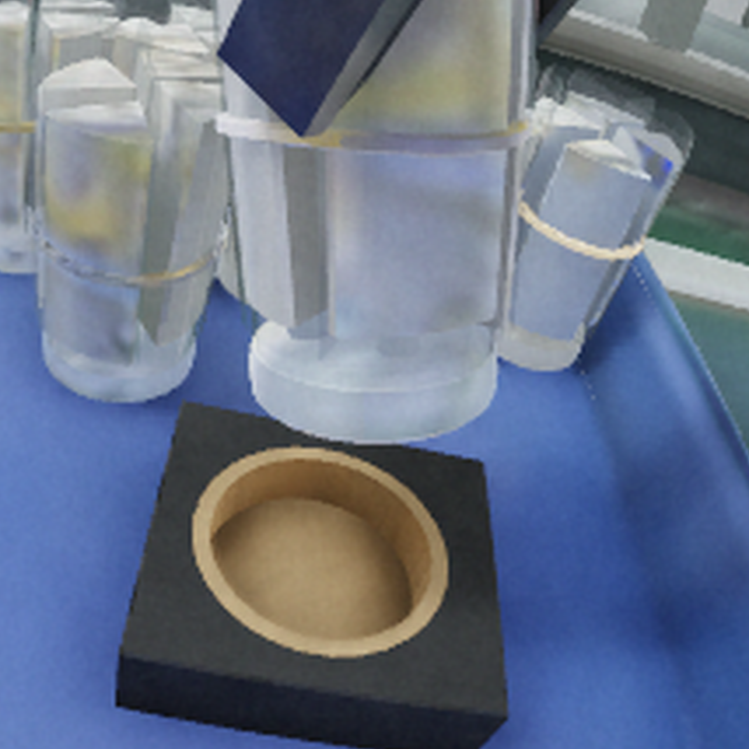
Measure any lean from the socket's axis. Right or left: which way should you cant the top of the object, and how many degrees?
Right, 17 degrees
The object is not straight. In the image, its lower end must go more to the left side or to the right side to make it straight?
left
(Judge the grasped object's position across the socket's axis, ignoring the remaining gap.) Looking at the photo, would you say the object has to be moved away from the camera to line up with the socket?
No
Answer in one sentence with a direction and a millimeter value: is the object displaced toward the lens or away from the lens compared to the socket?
It is displaced 3.6 mm away from the lens.
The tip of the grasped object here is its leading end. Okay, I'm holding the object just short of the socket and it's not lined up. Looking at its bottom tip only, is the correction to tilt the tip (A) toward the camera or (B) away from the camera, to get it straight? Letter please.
B
